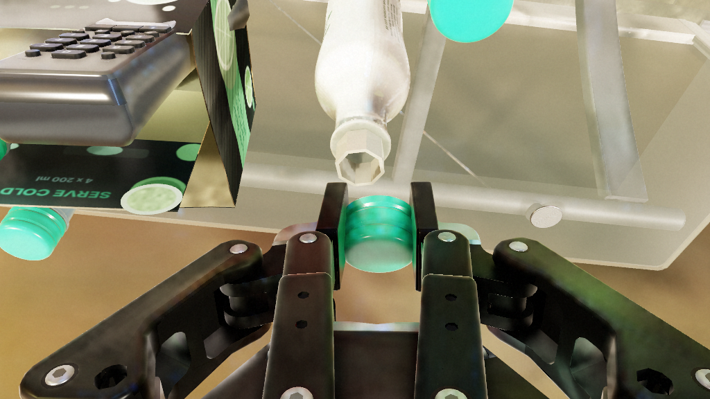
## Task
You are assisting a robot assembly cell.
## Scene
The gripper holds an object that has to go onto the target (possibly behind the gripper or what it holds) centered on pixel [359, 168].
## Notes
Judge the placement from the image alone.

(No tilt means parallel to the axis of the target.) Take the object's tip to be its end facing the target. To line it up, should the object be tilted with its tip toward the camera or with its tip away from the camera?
Tilt it 9.6° with its tip away from the camera.
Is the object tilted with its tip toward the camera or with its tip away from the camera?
It's tilted 9.6° with its tip toward the camera.
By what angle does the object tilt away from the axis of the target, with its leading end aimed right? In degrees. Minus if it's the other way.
+0.2
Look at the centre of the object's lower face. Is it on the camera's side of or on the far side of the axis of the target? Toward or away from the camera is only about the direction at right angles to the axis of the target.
camera's side
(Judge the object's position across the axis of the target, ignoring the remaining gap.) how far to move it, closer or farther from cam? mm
farther, 3.3 mm
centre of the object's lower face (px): [378, 216]
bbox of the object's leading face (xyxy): [342, 194, 414, 235]
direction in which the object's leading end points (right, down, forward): [0.03, -0.80, 0.60]
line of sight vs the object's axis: 55.4°
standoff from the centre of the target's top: 30.1 mm
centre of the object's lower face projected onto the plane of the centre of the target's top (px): [377, 162]
